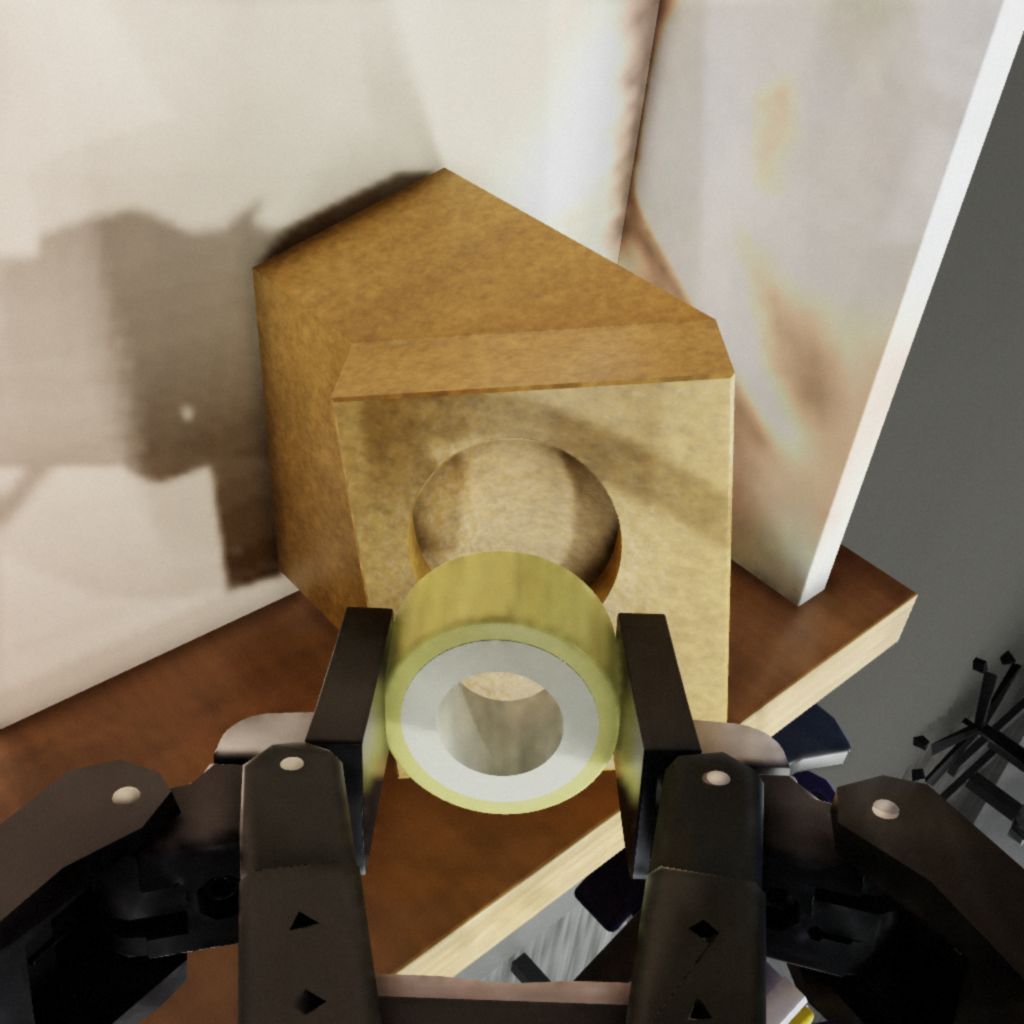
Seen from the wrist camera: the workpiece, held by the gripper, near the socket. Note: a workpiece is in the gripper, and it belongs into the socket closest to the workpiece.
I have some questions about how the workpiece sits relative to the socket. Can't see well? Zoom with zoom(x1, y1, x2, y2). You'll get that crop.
zoom(210, 270, 730, 790)
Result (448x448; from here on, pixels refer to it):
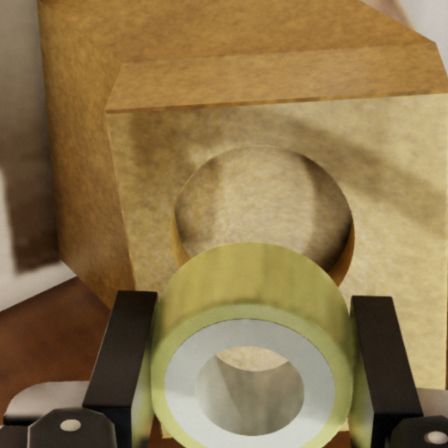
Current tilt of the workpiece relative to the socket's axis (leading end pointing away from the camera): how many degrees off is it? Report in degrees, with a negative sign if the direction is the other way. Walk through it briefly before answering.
Leading end at (253, 328)
10 mm back along its center line: (251, 366)
If it were straight, that would be at (251, 363)
The difference has a component of 3.7 px farther from the camera
At about 4.42 px/mm, that's 3.7 / 4.42 = 0.8 mm
Its back end leans asin(0.8 / 10) = 5° that way, so its leading end points closer to the camera
So: -5
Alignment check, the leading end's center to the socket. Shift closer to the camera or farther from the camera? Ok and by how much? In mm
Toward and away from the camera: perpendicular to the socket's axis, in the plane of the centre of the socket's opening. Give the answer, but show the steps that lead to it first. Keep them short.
Leading end at (253, 328), socket at (262, 239)
Gap along the axis ≈ 26.7 mm
Pushed straight in, it lands at (257, 250)
Its miss has a component of 10.9 px farther from the camera
Scale that way ≈ 4.05 px/mm
Offset = 10.9 / 4.05 = 2.7 mm
So: Closer, 2.7 mm
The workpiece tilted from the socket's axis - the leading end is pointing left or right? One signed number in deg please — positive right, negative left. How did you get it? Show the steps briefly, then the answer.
Leading end at (253, 328)
10 mm back along its center line: (251, 366)
If it were straight, that would be at (251, 363)
The difference has a component of 0.5 px right
At about 5.67 px/mm, that's 0.5 / 5.67 = 0.1 mm
Its back end leans asin(0.1 / 10) = 1° that way, so its leading end points left
So: -1
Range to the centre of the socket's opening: 20.1 cm
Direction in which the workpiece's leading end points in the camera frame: [0.02, -0.58, 0.82]
